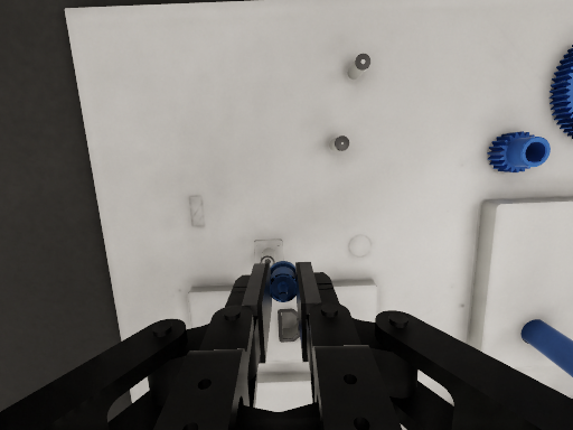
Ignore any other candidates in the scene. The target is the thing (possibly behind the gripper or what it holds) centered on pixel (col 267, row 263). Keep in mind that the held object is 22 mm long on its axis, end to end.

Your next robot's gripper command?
Move the held object 9 mm left and 4 mm farther from the camera. Then slide it straight on.
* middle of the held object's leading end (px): (283, 274)
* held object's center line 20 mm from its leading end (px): (282, 293)
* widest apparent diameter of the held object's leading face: 30 px
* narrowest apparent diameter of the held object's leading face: 28 px
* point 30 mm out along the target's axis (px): (263, 286)
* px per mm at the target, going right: 1.8
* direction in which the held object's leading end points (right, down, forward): [0.00, -0.19, 0.98]
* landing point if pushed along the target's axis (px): (283, 257)
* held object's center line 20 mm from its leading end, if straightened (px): (283, 294)
